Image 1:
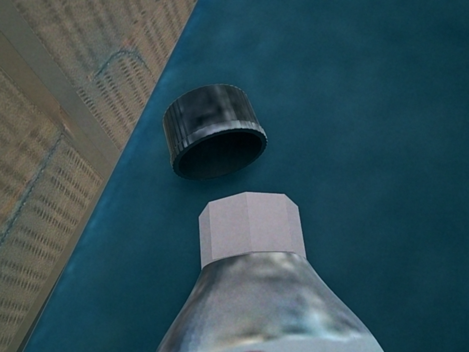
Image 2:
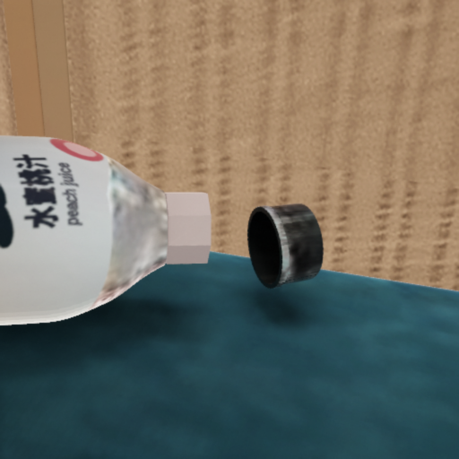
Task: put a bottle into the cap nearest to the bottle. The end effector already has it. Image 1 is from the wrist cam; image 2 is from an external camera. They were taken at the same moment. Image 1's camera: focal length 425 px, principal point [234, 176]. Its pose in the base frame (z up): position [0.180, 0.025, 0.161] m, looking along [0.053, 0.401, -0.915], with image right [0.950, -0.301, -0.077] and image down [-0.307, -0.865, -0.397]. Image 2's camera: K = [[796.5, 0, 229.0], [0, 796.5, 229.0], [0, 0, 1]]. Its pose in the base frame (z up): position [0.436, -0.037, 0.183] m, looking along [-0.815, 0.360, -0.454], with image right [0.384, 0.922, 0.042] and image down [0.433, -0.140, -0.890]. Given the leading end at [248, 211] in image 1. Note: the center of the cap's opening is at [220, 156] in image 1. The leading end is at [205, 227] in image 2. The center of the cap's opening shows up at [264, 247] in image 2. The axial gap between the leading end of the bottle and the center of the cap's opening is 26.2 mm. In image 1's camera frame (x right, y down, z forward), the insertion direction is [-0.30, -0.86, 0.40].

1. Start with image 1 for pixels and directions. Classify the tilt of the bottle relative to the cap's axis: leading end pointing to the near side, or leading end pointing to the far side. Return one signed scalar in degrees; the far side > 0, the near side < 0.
2

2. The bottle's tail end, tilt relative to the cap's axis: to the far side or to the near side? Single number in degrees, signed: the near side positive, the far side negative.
2

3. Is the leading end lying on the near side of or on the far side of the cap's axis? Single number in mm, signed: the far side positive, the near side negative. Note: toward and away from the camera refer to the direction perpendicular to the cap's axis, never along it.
-13.9

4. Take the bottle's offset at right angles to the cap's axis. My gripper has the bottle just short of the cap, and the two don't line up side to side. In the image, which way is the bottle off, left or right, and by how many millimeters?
Right, 2.4 mm

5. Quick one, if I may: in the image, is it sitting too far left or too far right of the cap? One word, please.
right

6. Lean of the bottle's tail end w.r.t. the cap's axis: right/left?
left

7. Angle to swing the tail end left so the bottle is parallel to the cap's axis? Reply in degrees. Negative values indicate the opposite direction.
-12
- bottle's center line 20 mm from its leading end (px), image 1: [255, 282]
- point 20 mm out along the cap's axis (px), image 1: [238, 209]
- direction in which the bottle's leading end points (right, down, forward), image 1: [-0.09, -0.90, 0.43]
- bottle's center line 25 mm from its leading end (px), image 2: [139, 228]
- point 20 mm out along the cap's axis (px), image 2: [217, 255]
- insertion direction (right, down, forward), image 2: [0.92, -0.14, 0.36]
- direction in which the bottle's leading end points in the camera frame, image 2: [0.98, -0.02, 0.19]
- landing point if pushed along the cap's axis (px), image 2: [268, 218]
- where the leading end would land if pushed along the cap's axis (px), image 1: [221, 134]

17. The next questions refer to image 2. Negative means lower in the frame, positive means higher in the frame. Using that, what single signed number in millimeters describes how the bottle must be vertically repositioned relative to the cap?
-11.3 mm

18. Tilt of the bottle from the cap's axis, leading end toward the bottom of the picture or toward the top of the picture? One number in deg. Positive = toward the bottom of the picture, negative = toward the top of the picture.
8
